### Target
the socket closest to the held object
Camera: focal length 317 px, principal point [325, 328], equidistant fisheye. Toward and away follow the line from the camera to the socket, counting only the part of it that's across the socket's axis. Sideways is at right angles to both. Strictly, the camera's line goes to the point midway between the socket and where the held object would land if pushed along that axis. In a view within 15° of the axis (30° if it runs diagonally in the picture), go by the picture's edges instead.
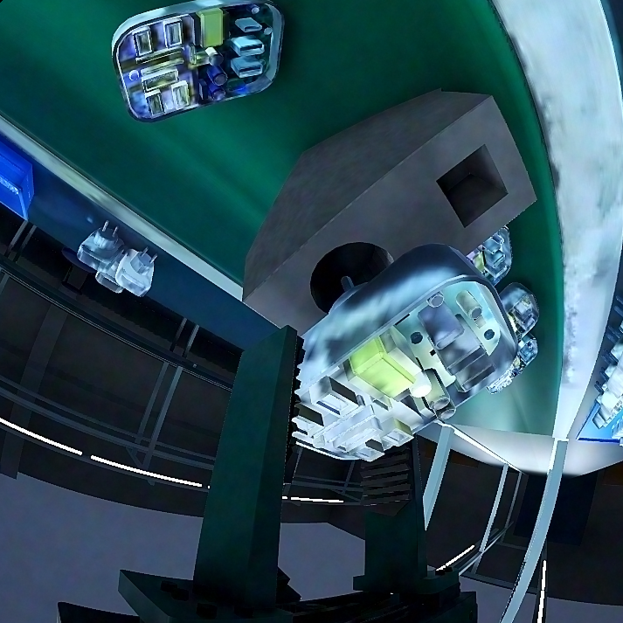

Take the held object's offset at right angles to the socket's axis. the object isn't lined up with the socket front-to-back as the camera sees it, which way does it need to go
forward, toward the camera

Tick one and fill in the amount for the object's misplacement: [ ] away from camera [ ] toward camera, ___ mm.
Away from camera, 4 mm

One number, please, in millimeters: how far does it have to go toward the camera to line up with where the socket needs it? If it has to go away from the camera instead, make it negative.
+4 mm
